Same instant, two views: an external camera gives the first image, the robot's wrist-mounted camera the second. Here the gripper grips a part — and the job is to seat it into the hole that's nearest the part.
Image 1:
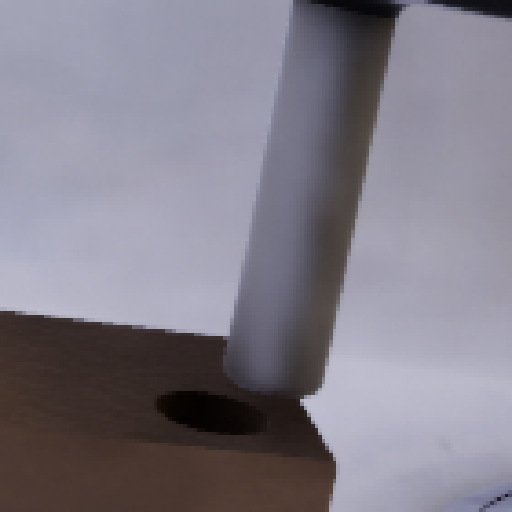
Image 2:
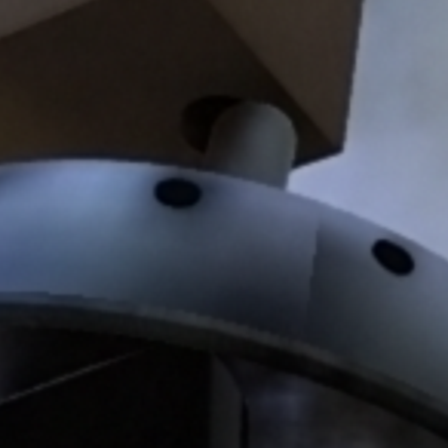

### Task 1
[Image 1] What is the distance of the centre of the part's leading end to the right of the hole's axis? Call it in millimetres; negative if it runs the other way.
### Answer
+4.0

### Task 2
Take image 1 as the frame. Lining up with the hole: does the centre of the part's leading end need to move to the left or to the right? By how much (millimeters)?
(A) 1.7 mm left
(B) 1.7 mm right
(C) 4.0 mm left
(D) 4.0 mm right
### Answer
C

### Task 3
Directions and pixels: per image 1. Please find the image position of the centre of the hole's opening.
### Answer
(212, 412)

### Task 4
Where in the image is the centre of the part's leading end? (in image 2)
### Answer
(256, 127)

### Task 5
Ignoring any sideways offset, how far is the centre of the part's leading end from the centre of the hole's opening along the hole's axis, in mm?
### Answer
2.1 mm

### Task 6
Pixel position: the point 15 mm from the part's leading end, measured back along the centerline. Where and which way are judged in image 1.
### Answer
(307, 197)

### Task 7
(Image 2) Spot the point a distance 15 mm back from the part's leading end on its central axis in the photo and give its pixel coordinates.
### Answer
(229, 241)

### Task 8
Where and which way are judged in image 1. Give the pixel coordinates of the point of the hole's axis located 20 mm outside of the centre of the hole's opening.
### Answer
(257, 156)

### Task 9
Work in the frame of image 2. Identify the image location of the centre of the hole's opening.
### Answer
(224, 128)

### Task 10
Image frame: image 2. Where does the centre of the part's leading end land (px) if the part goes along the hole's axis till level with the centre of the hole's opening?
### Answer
(259, 110)

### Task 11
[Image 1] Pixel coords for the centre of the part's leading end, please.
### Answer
(270, 390)

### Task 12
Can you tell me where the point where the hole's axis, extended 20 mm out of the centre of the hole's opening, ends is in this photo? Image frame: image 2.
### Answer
(193, 296)

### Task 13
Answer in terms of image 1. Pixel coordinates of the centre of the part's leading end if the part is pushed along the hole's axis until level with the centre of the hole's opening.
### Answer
(265, 415)

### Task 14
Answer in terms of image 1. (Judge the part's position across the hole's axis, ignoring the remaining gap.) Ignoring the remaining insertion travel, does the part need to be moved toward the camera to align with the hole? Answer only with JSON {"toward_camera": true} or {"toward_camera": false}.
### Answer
{"toward_camera": true}

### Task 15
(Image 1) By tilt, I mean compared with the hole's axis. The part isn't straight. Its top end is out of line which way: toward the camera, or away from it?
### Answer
away
